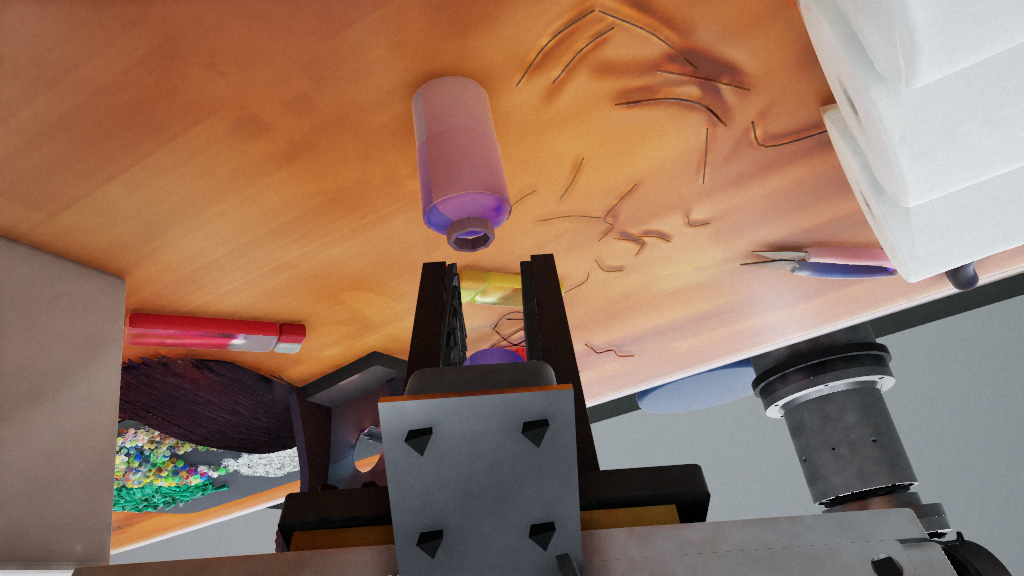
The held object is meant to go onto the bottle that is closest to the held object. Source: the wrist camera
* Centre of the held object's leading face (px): x=494, y=367
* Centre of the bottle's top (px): x=471, y=240
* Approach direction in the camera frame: [-0.15, -0.88, 0.45]
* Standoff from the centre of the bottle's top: 35.9 mm
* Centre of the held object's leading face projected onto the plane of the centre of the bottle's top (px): x=477, y=253
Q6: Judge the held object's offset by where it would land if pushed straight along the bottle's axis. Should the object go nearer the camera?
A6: Yes
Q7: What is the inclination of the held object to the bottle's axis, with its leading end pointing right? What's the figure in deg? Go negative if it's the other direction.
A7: 5
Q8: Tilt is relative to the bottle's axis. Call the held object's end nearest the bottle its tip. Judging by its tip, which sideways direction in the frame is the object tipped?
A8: Right
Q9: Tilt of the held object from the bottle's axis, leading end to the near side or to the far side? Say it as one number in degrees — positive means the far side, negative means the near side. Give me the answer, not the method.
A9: 27
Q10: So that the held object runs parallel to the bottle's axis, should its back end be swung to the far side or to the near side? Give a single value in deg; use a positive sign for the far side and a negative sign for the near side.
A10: 27
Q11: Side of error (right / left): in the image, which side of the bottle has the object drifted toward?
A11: Right
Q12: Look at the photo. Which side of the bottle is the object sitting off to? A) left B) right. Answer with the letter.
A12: B
